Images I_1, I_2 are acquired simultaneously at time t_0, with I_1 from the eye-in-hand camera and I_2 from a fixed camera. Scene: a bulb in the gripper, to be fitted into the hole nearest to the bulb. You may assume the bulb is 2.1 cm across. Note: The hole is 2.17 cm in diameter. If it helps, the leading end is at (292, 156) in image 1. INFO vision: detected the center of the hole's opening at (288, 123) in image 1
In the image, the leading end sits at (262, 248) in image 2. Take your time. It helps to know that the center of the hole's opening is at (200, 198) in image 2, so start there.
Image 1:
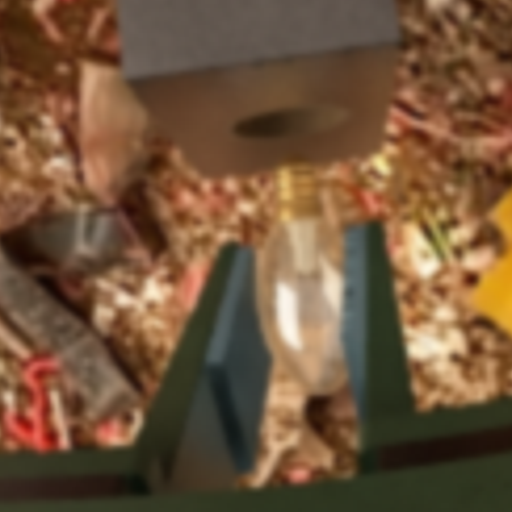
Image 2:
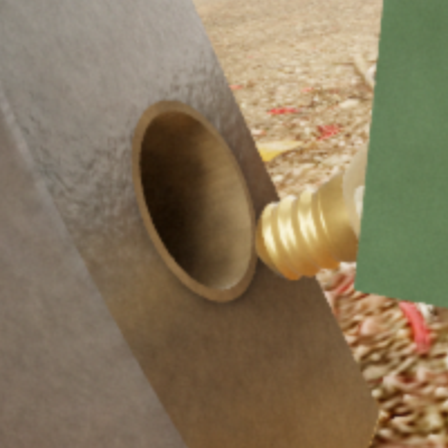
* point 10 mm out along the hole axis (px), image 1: (295, 173)
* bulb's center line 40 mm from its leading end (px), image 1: (317, 356)
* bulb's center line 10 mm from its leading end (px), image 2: (339, 222)
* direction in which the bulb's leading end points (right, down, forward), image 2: [-0.88, 0.31, 0.35]
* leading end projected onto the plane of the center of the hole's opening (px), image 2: (228, 260)
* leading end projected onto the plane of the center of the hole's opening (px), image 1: (288, 133)

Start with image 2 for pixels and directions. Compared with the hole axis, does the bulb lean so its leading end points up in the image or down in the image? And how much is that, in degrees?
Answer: down, 1°

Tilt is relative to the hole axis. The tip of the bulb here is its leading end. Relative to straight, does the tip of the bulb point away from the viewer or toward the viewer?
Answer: away

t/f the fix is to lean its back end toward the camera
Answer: false
